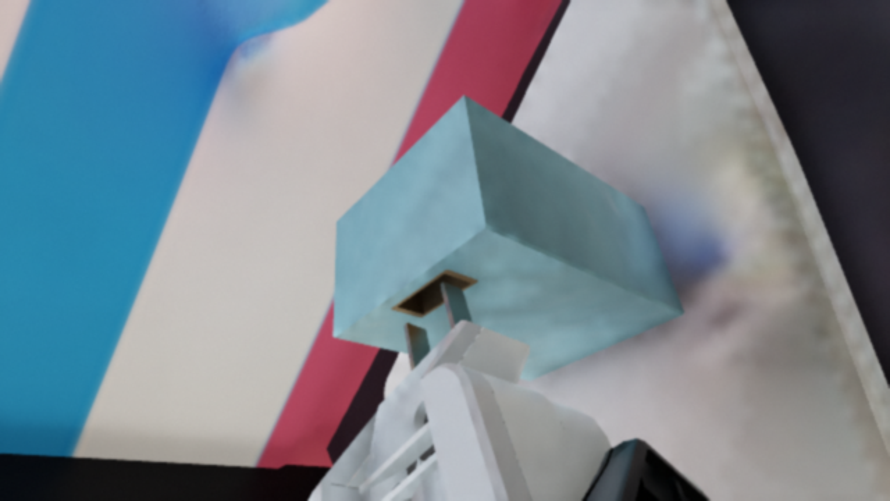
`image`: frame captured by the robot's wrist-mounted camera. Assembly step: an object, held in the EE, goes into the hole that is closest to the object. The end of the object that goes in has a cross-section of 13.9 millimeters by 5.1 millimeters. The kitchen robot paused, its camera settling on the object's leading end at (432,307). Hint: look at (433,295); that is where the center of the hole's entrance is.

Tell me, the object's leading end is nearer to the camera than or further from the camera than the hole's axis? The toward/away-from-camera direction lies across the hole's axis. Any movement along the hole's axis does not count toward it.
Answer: nearer

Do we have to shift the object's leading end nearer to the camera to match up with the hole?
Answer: no

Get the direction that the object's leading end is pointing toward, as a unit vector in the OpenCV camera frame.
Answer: [-0.18, -0.63, 0.76]

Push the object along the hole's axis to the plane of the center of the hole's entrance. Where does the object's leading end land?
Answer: (431,290)

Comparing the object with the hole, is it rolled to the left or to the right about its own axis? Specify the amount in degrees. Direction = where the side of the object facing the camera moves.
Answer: 0 deg

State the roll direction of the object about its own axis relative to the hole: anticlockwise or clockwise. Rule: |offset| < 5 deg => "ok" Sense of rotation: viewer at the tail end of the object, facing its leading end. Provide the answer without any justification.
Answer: ok

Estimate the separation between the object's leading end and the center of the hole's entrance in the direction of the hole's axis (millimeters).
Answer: 4.1

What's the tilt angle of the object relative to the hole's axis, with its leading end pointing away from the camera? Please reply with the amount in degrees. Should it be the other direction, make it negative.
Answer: 17

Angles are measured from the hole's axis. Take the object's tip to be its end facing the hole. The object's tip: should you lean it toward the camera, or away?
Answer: toward

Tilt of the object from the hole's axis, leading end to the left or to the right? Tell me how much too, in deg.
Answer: 6 deg left

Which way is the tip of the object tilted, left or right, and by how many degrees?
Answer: Left, 6 degrees

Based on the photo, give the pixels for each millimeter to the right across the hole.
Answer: 4.8

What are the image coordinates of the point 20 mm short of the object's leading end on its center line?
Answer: (451,390)

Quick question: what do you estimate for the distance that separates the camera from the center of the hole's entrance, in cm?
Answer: 10.9 cm
